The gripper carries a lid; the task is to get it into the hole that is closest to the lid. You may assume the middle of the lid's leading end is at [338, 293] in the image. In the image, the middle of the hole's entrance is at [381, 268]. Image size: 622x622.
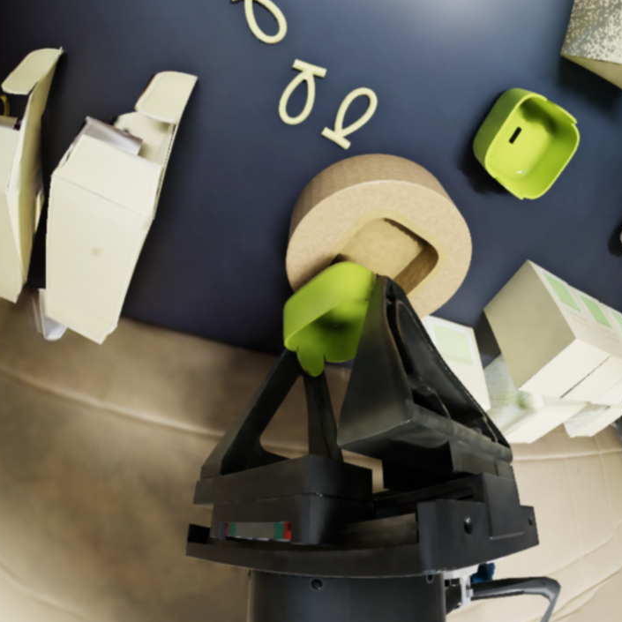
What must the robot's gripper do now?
Swing the lid's tail end 5 degrees left and 12 degrees toward the camera, pivoting on its leading end. Twist it 11 degrees counterclockwise, as seen from its tail end. Move the lid 21 mm right and 2 mm toward the camera. Then guide it straight in.
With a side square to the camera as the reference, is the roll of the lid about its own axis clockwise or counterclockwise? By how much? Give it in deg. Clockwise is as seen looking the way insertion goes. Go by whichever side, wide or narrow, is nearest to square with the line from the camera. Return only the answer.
Counterclockwise, 36 degrees
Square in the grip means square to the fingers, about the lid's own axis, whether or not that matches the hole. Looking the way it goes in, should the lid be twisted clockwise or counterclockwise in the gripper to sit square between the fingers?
It should be twisted counterclockwise in the gripper.
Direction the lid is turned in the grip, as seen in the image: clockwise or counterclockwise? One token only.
clockwise
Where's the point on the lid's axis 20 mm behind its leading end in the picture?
[346, 332]
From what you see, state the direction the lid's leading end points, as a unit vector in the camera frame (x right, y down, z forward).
[-0.15, -0.82, 0.55]
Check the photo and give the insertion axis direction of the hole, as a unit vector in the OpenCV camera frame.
[-0.03, -0.71, 0.70]
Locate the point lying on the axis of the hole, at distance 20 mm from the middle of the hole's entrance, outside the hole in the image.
[388, 297]
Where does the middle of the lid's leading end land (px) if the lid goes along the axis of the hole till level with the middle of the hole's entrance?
[337, 277]
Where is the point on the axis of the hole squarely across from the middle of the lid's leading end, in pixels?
[385, 284]
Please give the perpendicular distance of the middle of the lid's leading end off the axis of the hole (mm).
21 mm
